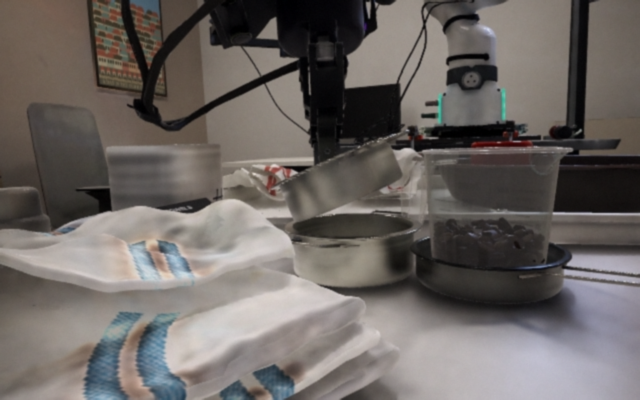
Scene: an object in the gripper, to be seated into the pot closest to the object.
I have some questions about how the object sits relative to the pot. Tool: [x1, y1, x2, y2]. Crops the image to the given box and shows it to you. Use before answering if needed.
[180, 80, 430, 330]
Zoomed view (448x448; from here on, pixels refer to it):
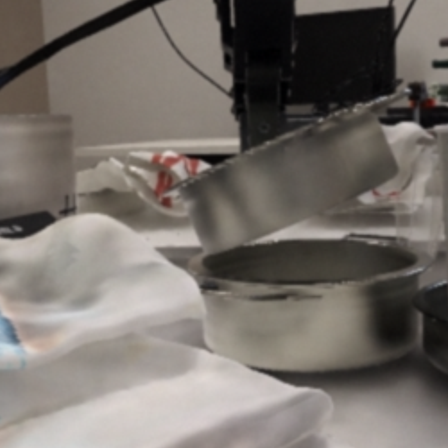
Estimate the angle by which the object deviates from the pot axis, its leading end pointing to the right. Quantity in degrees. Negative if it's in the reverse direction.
21.8
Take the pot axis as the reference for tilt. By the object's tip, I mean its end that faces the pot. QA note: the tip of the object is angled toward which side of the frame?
Right
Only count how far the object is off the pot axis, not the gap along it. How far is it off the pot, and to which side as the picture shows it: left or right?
2.2 mm to the left
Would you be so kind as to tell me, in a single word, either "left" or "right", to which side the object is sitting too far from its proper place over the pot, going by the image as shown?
left
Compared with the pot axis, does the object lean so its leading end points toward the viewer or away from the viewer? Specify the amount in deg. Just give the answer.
toward, 4.0 degrees
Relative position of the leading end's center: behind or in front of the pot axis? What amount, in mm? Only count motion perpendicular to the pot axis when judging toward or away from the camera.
Unclear from this view: probably between 4.0 mm in front and 13.0 mm behind. A closer look or another angle would help.
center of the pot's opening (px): (308,257)
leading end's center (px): (302,214)
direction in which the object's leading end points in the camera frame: [0.39, 0.92, 0.03]
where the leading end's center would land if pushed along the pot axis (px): (303,257)
